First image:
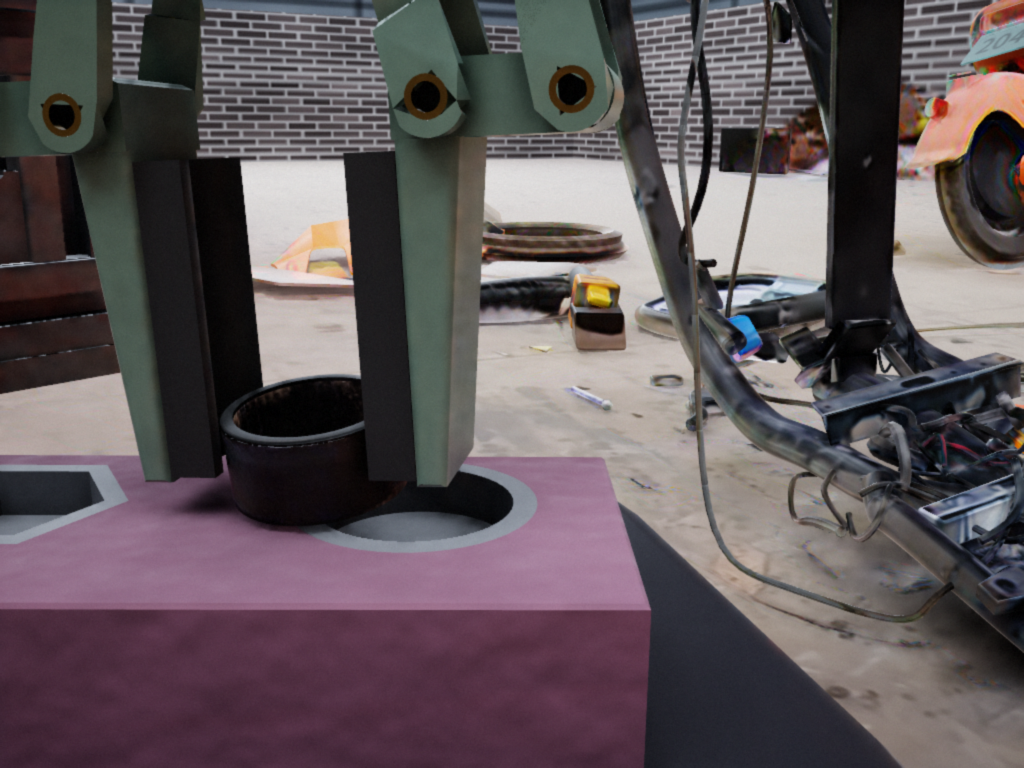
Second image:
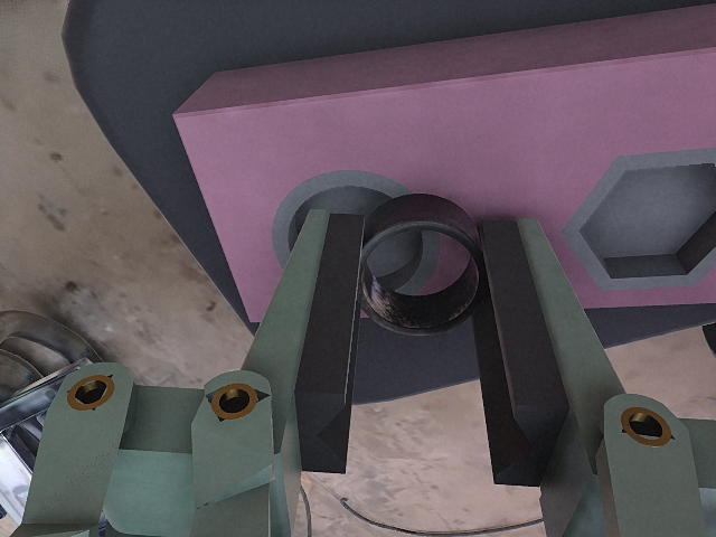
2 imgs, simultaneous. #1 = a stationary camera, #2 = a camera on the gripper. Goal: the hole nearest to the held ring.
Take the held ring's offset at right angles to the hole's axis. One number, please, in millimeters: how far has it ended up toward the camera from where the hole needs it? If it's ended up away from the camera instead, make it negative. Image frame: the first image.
-2.7 mm
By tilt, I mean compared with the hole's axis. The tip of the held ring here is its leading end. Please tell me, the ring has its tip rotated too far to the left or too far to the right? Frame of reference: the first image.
Too far to the right.
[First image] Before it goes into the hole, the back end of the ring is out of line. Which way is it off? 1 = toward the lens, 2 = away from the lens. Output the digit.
1
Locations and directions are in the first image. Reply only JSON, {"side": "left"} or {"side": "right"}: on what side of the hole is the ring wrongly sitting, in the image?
{"side": "left"}
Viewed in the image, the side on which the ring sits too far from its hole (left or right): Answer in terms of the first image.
Left
